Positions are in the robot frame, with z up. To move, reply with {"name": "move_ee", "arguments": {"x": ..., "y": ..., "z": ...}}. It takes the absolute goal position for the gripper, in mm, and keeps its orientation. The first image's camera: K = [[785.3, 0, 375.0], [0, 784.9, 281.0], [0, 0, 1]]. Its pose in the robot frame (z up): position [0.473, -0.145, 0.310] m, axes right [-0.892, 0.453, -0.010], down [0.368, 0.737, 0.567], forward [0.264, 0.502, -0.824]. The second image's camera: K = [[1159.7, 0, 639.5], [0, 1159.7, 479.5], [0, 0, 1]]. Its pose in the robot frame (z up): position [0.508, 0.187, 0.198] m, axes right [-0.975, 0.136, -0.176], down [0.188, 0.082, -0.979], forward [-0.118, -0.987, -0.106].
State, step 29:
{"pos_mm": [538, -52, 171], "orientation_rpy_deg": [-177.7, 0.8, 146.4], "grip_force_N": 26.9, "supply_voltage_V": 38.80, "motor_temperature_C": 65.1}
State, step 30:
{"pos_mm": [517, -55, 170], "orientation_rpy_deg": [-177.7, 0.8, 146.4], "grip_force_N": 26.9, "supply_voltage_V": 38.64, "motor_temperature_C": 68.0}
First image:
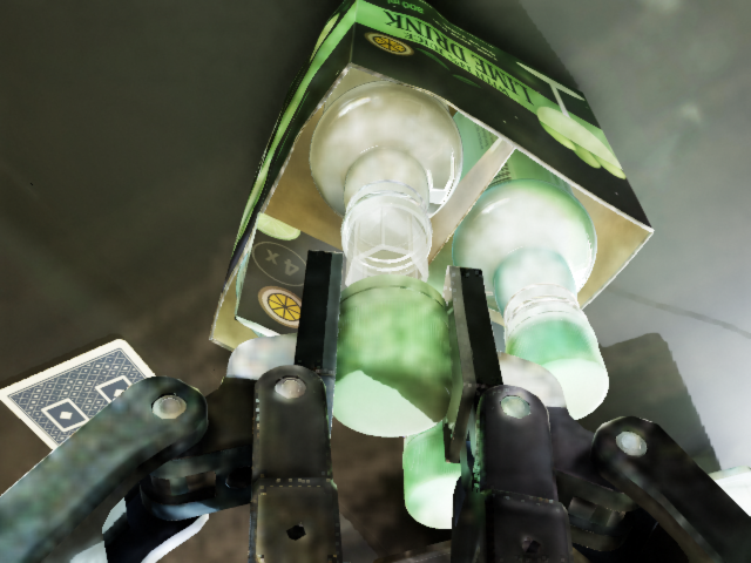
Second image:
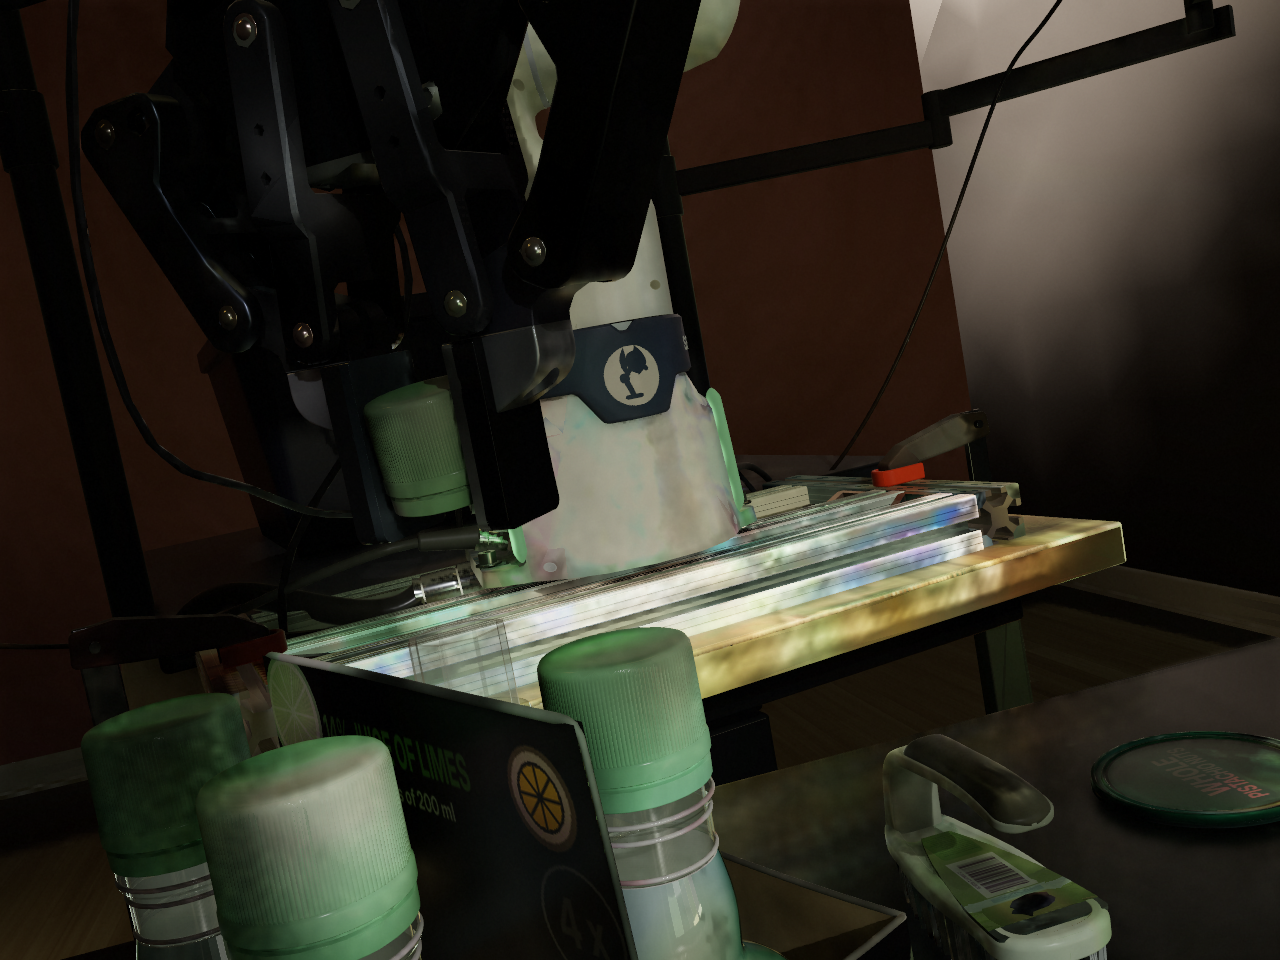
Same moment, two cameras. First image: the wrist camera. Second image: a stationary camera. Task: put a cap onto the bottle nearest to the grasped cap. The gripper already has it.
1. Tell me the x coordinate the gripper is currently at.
517 mm
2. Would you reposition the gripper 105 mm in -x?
{"name": "move_ee", "arguments": {"x": 412, "y": -55, "z": 170}}
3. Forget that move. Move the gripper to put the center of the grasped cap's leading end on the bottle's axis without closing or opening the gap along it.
{"name": "move_ee", "arguments": {"x": 522, "y": -47, "z": 170}}
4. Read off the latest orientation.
[-177.7, 0.8, 146.4]
